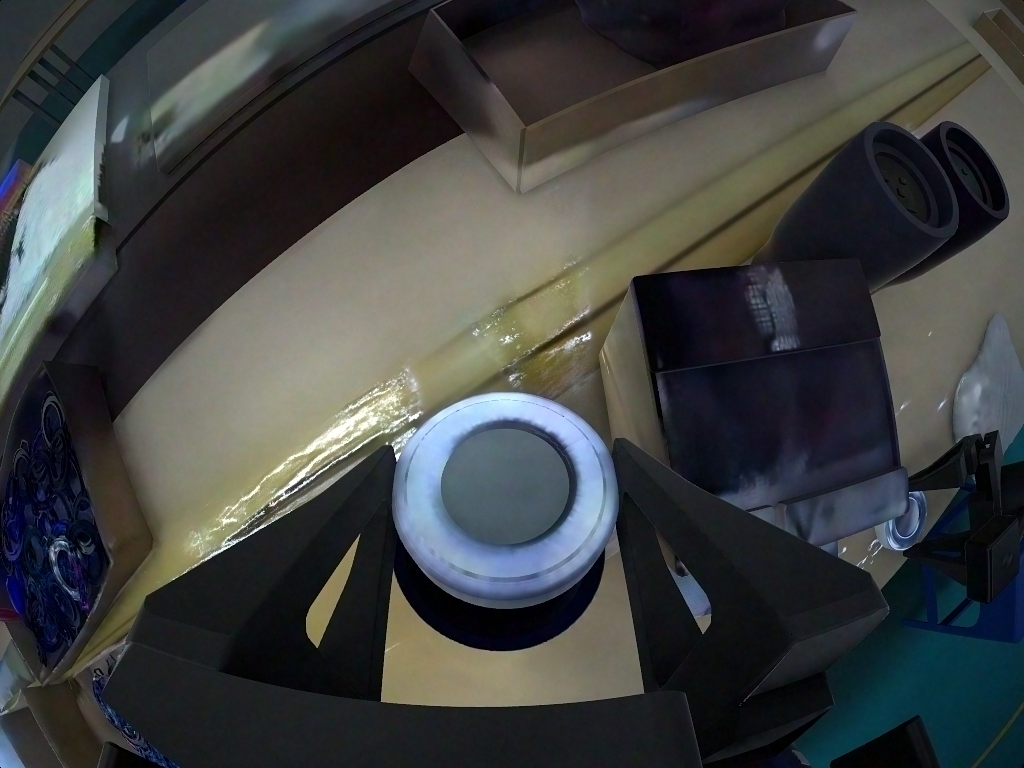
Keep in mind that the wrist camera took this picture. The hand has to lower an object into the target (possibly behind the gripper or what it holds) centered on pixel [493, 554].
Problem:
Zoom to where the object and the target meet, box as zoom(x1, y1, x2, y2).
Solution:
zoom(180, 180, 690, 690)
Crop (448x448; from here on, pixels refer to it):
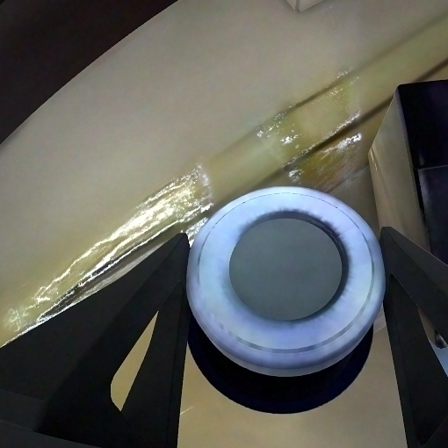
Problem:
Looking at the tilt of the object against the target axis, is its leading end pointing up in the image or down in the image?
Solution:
Down
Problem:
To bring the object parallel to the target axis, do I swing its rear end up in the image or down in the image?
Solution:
Down
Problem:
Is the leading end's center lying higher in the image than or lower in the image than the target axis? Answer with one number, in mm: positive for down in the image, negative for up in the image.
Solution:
-20.0
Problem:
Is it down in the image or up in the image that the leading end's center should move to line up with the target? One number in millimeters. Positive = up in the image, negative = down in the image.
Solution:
-20.0
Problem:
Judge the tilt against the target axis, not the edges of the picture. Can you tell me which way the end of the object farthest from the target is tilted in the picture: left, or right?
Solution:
Right
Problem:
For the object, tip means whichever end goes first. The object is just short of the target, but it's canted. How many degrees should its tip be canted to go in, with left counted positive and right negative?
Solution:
-5°
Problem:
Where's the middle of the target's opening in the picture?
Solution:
[275, 329]
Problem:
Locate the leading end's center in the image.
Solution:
[285, 284]
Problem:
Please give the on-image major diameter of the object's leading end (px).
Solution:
184 px
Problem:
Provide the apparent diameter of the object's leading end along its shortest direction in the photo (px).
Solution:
168 px
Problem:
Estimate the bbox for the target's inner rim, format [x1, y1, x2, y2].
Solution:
[198, 249, 356, 401]
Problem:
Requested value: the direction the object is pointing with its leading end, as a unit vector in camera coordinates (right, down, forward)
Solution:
[0.00, 0.62, 0.79]
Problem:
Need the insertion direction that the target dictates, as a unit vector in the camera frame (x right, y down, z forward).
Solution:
[0.09, 0.15, 0.98]
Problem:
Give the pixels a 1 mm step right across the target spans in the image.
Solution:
2.6
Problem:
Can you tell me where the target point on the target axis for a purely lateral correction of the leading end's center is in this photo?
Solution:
[266, 343]
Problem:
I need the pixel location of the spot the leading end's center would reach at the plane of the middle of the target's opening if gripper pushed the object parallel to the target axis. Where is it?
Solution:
[291, 278]
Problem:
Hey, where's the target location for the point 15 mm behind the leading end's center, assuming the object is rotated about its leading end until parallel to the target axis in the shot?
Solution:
[280, 291]
